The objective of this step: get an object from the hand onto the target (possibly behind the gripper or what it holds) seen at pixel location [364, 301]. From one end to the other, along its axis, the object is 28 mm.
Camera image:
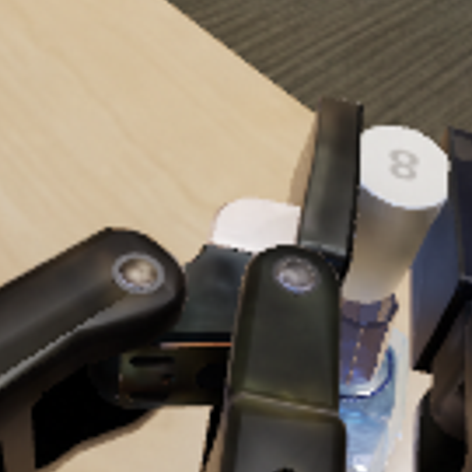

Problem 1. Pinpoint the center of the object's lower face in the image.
[356, 260]
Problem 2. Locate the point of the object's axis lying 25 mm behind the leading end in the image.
[399, 174]
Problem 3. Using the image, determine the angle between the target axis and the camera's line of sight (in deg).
34.6°
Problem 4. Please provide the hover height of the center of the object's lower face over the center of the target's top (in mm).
16.1 mm
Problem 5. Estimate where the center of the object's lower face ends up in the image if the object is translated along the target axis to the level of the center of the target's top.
[346, 309]
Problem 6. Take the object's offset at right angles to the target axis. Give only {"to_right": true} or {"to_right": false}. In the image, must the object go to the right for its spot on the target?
{"to_right": true}
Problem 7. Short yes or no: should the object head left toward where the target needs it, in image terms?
No
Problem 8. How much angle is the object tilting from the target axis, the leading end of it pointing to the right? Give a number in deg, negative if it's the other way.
-8.5
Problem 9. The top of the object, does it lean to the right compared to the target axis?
yes
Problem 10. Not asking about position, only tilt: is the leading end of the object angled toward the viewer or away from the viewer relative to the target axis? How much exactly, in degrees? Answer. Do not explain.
away, 0.8°
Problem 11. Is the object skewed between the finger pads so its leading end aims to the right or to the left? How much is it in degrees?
left, 0.2°
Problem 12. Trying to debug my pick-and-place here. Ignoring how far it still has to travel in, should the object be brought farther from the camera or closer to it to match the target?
Farther
